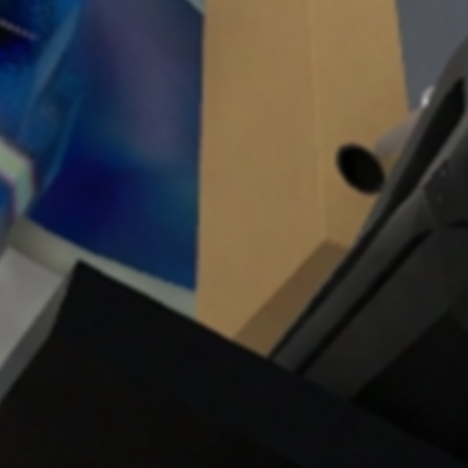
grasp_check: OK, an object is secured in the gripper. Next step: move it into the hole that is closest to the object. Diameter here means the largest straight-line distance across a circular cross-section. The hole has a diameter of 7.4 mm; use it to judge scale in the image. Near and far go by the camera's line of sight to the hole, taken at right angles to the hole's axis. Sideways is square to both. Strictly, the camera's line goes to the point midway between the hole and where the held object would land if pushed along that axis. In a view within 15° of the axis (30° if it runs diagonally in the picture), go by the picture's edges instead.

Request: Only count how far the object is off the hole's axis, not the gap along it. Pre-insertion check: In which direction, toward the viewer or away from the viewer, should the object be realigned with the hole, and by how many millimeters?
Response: Toward the viewer, 3 mm
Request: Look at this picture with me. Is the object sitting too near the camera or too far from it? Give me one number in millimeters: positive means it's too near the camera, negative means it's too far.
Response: -3 mm
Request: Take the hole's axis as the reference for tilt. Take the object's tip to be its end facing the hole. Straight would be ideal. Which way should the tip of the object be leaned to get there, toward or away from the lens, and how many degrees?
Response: Toward the lens, 12.2°
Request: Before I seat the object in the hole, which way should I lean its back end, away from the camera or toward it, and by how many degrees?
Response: Away from the camera, by 12.2 degrees.
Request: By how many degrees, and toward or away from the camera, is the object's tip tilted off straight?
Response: 12.2 degrees, away from the camera.
